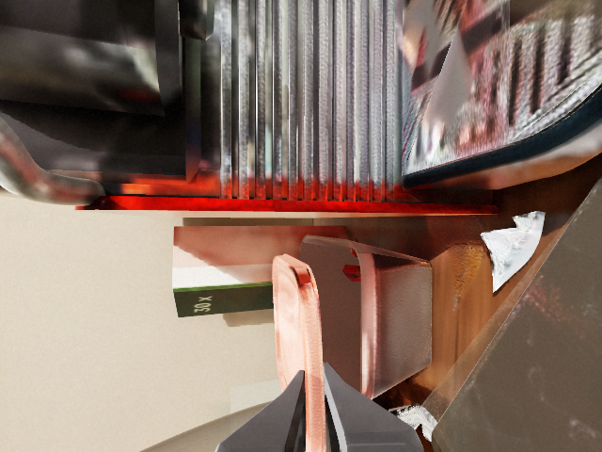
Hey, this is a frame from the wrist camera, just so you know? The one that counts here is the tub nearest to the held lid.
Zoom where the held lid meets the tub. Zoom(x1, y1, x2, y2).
zoom(180, 142, 490, 452)
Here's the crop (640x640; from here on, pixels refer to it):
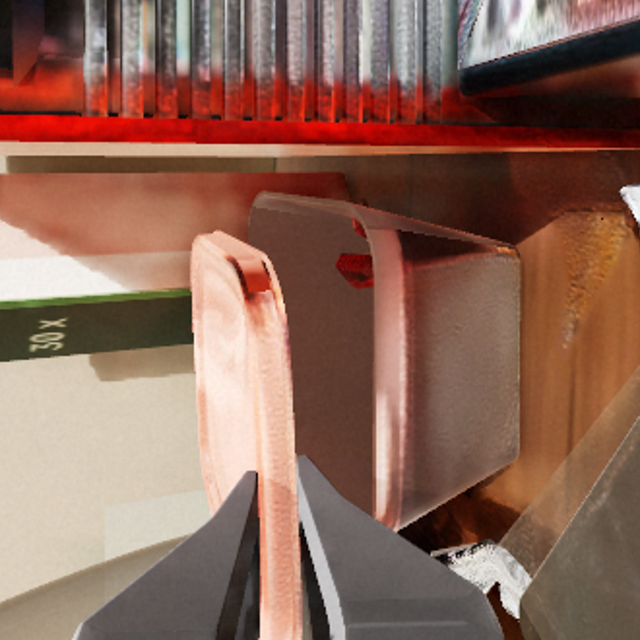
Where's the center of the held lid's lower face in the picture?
(245, 402)
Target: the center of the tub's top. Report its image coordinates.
(297, 342)
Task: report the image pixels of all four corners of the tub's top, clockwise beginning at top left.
(247, 188), (377, 203), (376, 587), (247, 429)
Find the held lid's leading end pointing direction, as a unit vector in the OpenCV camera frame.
[0.97, -0.05, 0.23]
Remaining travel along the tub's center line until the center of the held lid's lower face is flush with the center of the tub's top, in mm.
17.5 mm
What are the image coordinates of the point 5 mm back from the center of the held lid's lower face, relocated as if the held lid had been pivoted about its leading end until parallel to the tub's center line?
(231, 404)
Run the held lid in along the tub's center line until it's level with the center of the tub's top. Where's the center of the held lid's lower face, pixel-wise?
(295, 395)
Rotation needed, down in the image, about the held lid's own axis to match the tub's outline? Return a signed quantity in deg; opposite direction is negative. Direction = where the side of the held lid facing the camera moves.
0.8
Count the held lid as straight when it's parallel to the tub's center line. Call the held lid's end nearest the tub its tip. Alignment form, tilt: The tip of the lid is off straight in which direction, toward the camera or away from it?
The tip is off straight by 6.6° toward the camera.
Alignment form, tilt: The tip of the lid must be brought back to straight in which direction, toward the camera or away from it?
The tip must be brought back 6.6° away from the camera.
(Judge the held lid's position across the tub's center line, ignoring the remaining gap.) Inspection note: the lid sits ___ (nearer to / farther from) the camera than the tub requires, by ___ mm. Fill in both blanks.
Farther from, 7.3 mm
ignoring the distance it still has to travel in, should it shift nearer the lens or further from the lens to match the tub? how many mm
nearer the lens, 7.3 mm
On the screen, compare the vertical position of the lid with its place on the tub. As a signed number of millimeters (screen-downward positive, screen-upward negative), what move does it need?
-16.6 mm
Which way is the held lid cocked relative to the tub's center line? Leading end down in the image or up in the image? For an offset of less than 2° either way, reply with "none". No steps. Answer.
none
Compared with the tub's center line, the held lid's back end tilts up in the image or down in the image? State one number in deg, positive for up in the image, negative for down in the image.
-0.5
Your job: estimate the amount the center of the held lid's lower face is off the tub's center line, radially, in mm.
18.1
